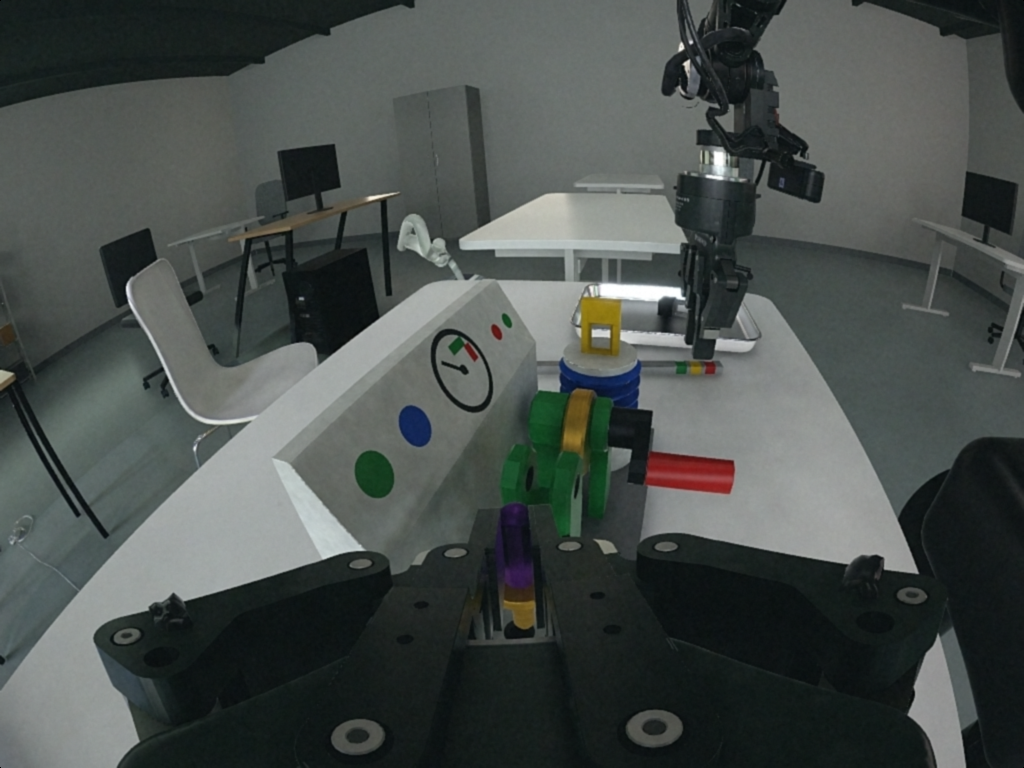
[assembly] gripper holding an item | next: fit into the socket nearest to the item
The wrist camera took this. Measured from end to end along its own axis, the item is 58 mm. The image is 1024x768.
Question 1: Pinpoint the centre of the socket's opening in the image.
[519, 632]
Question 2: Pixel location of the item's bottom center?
[525, 624]
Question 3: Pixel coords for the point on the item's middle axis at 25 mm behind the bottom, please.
[520, 581]
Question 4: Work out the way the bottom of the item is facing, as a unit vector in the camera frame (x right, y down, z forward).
[0.07, 0.92, 0.38]
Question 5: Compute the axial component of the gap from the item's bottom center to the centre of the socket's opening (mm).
15
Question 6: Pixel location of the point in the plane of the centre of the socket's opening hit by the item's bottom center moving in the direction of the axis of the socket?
[526, 641]
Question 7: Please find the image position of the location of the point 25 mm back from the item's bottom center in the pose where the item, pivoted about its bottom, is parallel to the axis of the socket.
[521, 589]
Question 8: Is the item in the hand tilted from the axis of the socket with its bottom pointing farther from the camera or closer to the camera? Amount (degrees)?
7.5 deg closer
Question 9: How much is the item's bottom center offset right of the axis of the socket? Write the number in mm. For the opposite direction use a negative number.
3
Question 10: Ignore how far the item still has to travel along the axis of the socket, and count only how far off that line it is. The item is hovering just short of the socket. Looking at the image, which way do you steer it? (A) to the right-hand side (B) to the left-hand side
B
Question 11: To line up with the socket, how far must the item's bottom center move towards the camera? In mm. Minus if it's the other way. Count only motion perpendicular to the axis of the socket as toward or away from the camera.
-5
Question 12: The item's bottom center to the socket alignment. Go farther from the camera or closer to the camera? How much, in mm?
5 mm farther
